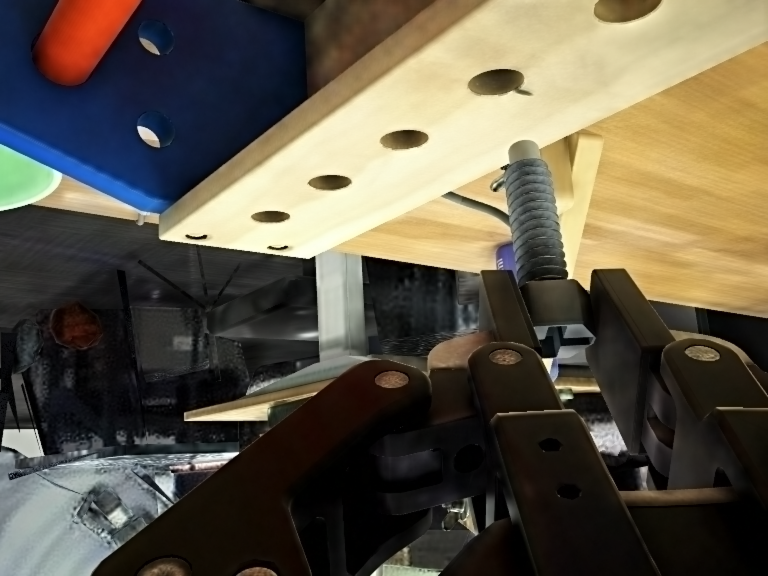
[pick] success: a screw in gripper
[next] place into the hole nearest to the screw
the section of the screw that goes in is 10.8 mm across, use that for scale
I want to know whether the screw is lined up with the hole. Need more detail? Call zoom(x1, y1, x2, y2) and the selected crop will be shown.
zoom(280, 0, 720, 440)
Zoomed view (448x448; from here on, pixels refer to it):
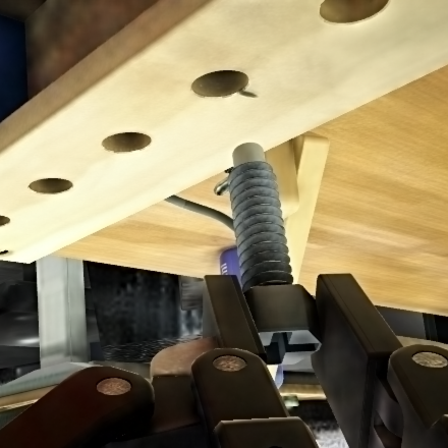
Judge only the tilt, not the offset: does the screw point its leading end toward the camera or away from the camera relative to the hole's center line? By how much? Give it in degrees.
16° away
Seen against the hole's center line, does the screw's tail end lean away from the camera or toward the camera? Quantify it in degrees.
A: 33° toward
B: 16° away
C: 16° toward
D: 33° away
C
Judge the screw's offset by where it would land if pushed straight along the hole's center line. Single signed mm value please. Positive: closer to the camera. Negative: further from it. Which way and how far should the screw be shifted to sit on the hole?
-8.4
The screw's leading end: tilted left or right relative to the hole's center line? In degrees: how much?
2° left
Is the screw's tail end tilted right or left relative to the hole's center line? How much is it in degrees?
2° right
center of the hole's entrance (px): [220, 84]
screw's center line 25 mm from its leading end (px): [261, 240]
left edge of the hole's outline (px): [191, 89]
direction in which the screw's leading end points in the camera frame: [-0.03, -0.87, 0.49]
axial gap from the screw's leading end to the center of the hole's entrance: 22.1 mm
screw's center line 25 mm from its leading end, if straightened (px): [258, 253]
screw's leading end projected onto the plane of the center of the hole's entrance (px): [238, 65]
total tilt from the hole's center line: 16°
